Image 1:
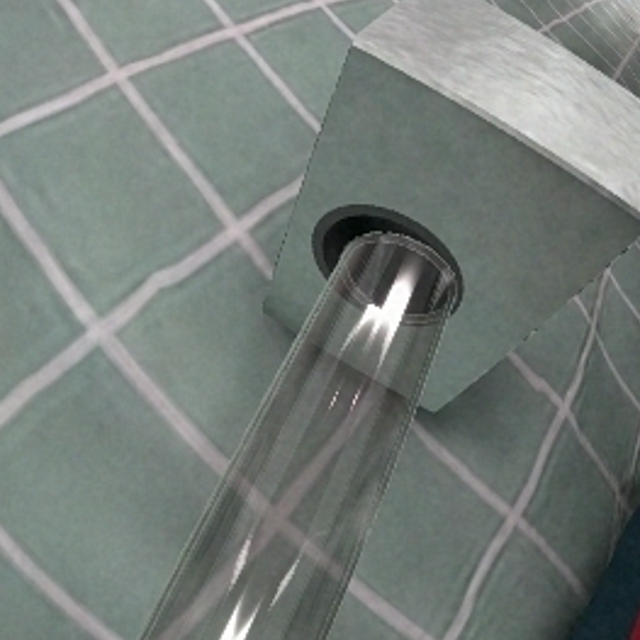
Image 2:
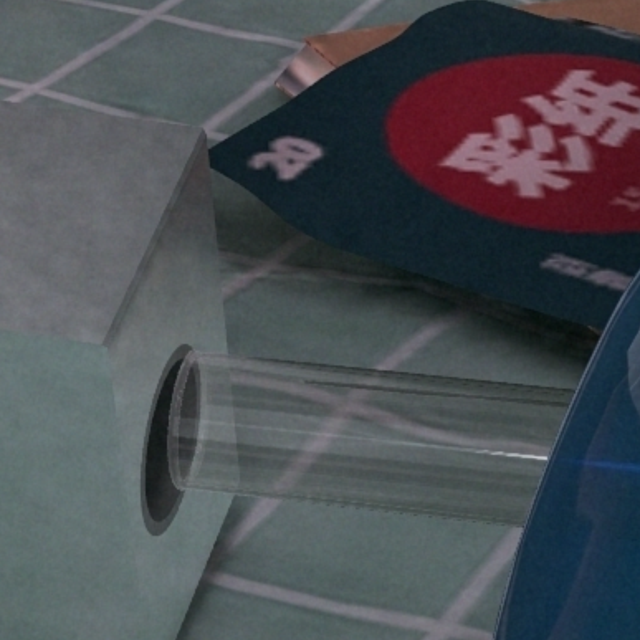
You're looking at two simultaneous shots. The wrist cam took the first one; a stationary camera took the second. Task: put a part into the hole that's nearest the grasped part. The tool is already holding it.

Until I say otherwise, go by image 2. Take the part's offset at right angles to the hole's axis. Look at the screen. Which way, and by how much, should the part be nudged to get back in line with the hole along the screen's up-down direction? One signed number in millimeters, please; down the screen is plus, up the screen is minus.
+3 mm

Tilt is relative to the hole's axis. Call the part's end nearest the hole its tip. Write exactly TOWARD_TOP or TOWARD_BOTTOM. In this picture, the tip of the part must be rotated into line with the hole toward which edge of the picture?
TOWARD_TOP

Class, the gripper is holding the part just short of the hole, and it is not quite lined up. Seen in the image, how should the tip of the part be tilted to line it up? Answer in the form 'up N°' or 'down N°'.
up 3°

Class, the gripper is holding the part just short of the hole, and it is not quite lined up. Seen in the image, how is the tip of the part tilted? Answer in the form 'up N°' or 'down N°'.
down 3°

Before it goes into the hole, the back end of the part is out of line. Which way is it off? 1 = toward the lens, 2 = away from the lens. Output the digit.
2

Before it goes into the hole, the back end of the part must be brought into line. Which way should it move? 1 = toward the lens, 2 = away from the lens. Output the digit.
1

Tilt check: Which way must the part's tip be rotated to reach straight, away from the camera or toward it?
The tip must be rotated 2° away from the camera.
